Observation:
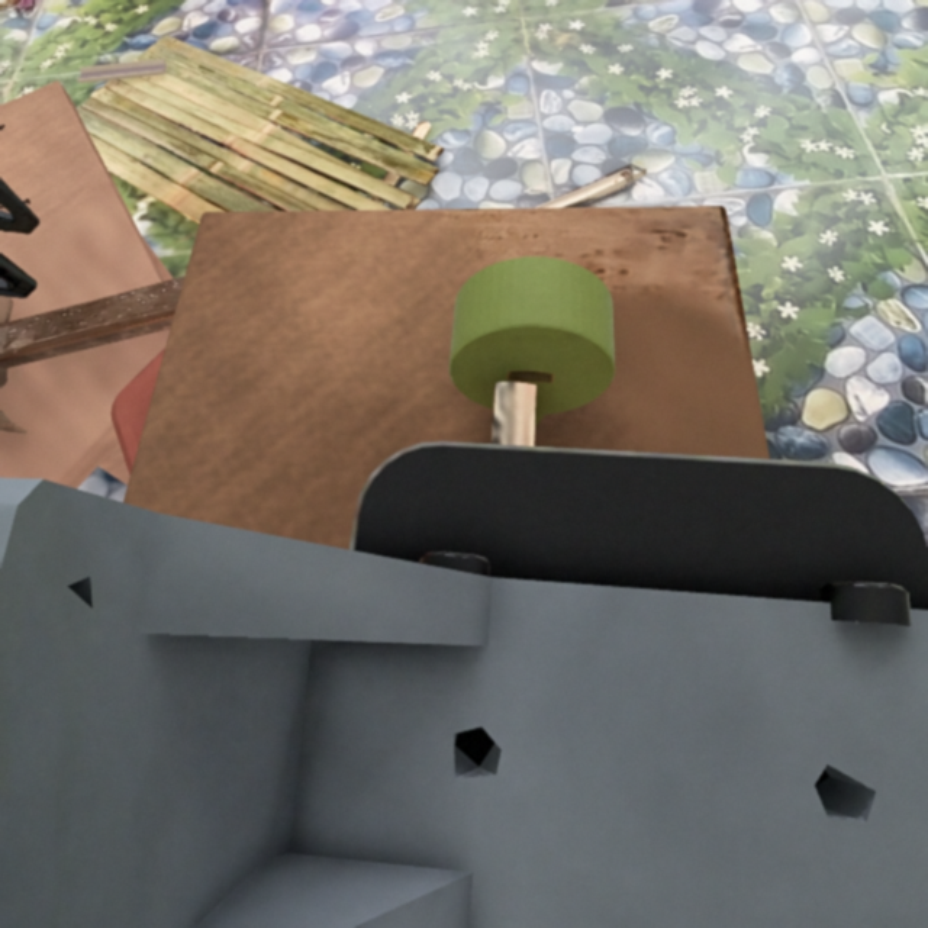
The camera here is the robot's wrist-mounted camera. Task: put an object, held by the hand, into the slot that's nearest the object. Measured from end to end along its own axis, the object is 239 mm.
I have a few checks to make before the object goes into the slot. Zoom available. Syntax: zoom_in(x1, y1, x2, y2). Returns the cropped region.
zoom_in(430, 330, 580, 480)
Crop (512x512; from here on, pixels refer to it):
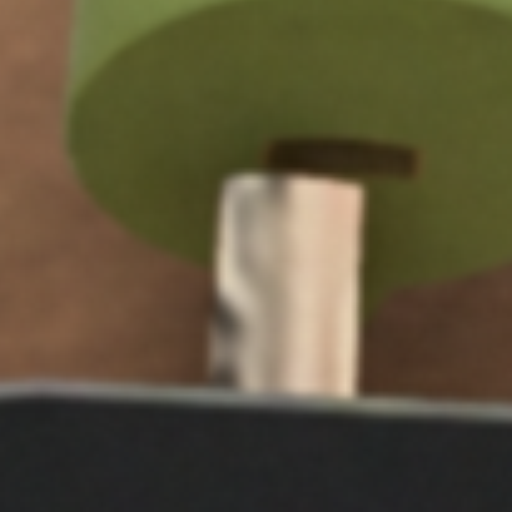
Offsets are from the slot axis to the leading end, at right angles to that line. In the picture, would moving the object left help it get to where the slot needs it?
No
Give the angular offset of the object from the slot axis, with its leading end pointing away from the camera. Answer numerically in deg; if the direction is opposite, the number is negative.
0
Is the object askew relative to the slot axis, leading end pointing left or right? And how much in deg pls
0 deg
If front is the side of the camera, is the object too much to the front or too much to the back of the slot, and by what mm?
Too much to the back, 2.3 mm.
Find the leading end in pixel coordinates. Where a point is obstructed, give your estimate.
(291, 191)
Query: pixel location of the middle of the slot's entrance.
(343, 156)
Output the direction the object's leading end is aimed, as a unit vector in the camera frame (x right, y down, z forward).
[0.07, -0.91, 0.40]
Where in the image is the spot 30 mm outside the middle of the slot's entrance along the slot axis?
(334, 459)
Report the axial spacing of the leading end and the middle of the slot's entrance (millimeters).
2.3 mm
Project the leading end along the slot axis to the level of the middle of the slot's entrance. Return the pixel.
(292, 168)
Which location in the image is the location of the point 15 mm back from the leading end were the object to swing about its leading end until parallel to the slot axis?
(286, 337)
